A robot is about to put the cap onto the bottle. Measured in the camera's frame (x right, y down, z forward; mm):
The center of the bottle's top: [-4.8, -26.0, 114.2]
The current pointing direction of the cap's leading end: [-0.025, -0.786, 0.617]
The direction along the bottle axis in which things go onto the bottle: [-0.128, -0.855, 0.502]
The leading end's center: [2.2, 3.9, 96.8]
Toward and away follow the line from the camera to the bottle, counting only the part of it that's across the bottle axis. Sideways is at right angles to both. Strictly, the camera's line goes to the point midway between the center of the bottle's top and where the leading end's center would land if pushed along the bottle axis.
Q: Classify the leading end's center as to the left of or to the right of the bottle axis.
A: Right
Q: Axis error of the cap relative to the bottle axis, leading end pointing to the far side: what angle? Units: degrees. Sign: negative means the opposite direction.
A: 8.2
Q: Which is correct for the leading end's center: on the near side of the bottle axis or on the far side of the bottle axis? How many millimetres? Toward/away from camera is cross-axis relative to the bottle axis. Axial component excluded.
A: Far side, 0.3 mm
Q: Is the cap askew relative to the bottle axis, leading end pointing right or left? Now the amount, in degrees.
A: Right, 5.2 degrees
